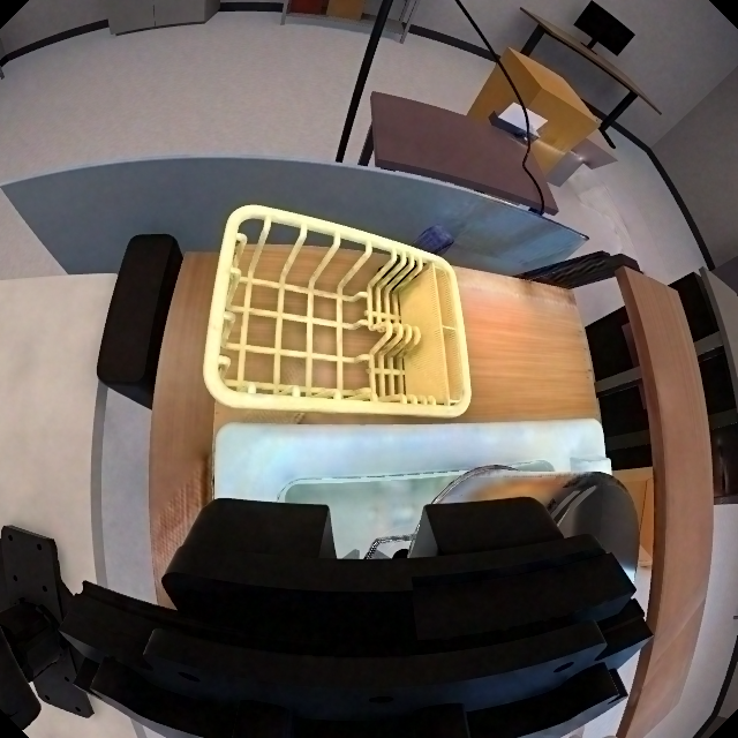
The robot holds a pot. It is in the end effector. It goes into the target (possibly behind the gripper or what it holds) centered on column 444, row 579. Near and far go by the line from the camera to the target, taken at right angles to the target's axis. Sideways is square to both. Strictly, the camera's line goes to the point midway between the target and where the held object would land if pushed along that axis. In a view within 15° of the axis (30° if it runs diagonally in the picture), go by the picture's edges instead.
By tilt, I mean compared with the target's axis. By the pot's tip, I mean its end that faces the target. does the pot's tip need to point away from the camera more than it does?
yes
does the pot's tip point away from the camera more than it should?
no
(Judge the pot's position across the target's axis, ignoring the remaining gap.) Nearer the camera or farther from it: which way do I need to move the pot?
Nearer the camera.
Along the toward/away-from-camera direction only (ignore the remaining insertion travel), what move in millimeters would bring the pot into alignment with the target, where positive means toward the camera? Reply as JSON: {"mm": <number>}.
{"mm": 6.3}
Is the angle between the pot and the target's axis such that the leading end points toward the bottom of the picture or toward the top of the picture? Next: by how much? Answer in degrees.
0.0 degrees
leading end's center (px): [487, 554]
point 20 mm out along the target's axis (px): [462, 589]
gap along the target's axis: 17.0 mm
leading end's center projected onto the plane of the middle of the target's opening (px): [471, 548]
